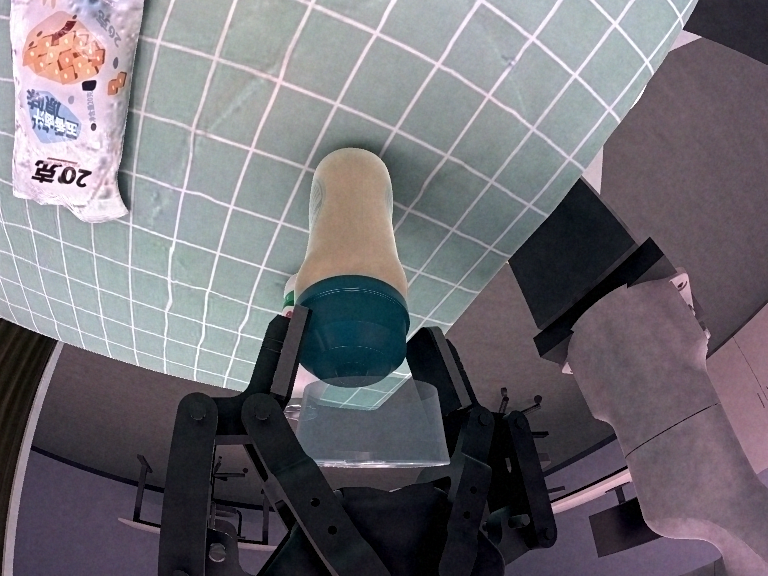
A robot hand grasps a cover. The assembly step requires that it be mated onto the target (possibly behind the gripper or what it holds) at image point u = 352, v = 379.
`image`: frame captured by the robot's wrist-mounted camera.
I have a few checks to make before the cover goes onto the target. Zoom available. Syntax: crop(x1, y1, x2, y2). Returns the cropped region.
crop(210, 300, 420, 510)
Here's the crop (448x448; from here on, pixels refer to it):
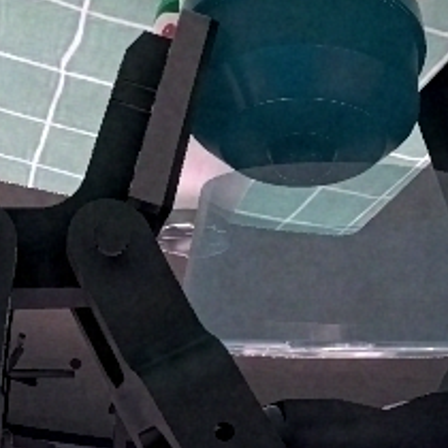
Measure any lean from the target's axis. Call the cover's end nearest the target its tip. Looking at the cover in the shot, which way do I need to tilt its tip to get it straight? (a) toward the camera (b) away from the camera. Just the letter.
b
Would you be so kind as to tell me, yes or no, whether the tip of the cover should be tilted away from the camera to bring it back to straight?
Yes
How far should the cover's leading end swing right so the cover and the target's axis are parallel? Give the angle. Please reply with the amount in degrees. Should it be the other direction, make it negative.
-4
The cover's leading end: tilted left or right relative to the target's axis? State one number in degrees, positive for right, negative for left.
4
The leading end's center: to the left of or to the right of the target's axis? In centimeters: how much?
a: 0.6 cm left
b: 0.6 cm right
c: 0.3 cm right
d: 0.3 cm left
b
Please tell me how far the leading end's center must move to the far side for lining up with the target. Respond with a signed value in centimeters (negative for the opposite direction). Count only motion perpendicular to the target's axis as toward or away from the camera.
0.0
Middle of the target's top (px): (303, 168)
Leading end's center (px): (342, 199)
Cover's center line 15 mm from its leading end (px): (342, 287)
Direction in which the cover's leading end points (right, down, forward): [-0.01, -0.87, 0.49]
